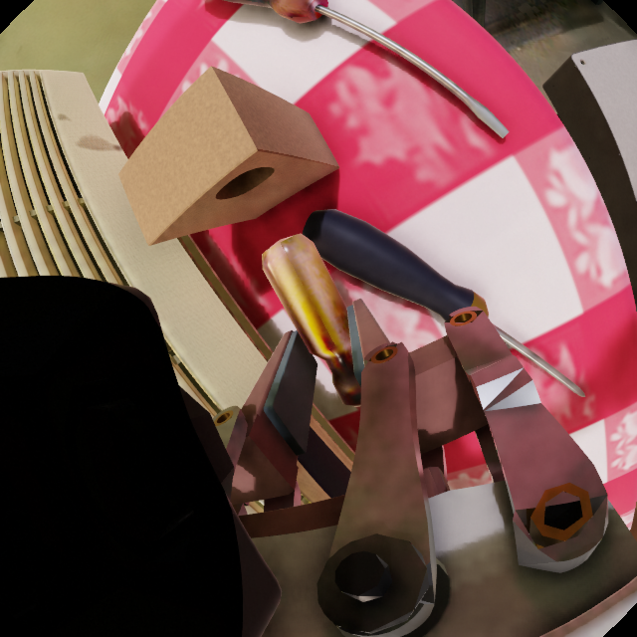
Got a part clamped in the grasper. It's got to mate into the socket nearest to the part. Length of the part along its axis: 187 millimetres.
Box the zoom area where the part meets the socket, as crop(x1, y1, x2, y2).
crop(150, 30, 470, 350)
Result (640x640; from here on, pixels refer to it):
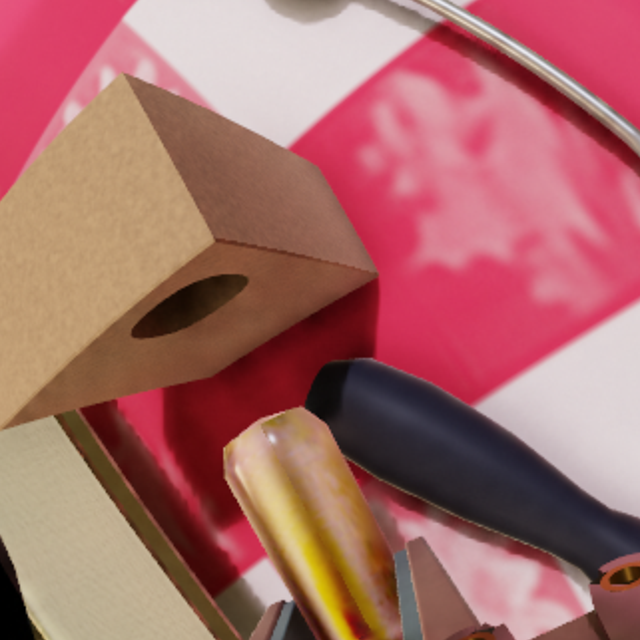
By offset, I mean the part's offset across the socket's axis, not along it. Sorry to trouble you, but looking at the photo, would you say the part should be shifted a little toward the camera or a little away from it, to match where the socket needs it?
toward
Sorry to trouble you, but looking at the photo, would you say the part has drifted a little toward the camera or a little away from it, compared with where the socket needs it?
away
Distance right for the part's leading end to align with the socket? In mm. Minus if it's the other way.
-2
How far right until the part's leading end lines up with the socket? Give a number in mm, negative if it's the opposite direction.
-2
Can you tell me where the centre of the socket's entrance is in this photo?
[190, 307]
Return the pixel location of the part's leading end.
[258, 419]
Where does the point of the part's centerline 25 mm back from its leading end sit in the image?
[314, 521]
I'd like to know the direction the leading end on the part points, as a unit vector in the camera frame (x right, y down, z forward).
[-0.47, -0.86, -0.20]
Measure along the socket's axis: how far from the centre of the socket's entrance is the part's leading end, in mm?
25 mm
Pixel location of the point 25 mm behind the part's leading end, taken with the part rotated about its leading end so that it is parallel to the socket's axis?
[312, 522]
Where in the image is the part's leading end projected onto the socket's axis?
[248, 419]
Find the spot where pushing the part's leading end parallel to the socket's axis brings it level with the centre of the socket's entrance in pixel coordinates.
[206, 317]
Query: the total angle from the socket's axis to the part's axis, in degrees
1
